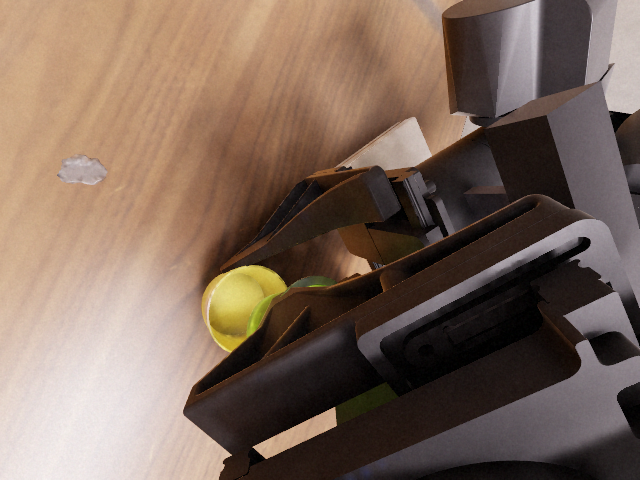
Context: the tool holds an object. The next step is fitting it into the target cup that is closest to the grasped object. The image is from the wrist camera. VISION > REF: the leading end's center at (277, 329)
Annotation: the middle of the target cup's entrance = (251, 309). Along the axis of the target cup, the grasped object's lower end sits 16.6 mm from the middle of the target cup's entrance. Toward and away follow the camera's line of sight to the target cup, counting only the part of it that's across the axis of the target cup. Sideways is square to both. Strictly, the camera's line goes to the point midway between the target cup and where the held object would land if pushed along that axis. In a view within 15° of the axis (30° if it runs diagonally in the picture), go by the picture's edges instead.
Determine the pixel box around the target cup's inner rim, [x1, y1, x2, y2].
[209, 267, 288, 352]
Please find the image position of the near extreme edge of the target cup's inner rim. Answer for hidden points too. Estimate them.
(213, 294)
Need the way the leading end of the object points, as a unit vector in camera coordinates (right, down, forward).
[-0.65, 0.11, 0.75]
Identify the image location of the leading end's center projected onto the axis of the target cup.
(263, 314)
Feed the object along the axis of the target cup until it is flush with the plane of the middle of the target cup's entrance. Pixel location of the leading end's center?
(264, 323)
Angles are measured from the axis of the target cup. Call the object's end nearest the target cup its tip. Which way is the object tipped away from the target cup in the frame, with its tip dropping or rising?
dropping
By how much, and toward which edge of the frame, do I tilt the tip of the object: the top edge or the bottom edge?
8° toward the top edge
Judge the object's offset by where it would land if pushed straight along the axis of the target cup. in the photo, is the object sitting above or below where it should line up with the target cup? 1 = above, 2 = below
2
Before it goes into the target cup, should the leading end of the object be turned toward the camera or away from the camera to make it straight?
away
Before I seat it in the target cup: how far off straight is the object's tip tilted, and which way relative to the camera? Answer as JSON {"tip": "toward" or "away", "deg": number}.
{"tip": "toward", "deg": 4}
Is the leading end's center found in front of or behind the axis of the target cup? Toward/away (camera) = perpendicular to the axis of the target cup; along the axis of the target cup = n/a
behind
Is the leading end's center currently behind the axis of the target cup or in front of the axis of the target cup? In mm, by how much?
behind, 11.4 mm
